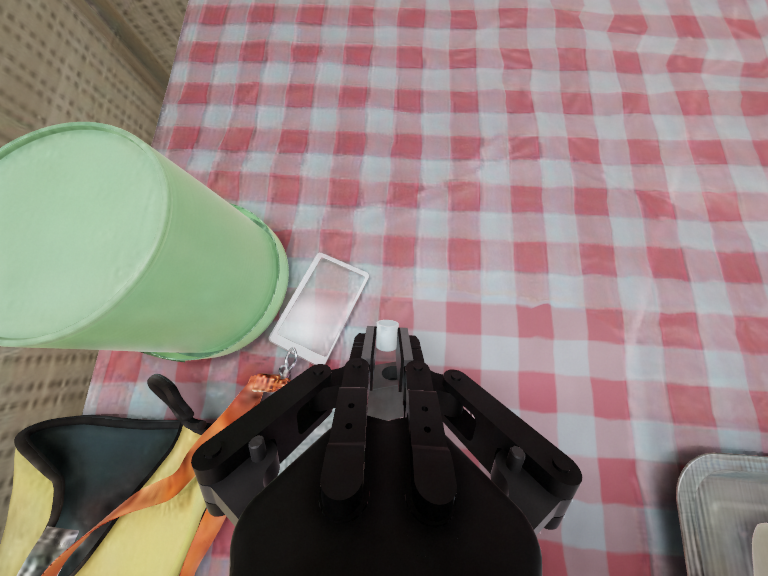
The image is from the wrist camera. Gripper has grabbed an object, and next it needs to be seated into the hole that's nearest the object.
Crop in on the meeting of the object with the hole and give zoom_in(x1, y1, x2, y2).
zoom_in(330, 290, 430, 390)
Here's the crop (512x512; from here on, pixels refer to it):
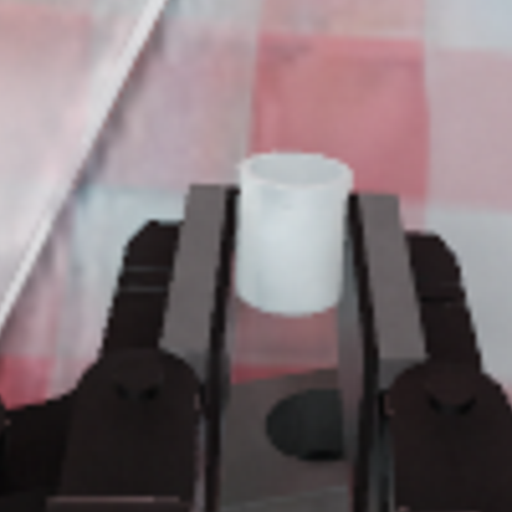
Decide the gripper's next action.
Tilt the object's tail end 6° left and 8° closer to the camera, pivoting on its leading end. Move the object 4 mm right and 3 mm closer to the camera. Then push it straight in.
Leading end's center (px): (288, 295)
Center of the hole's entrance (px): (321, 423)
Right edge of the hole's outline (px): (379, 421)
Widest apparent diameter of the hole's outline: 115 px
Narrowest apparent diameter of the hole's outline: 73 px
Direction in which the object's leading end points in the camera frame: [-0.05, 0.98, 0.19]
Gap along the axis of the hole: 18 mm
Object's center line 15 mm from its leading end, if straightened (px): (283, 193)
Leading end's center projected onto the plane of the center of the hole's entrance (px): (294, 412)
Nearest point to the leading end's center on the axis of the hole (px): (317, 305)
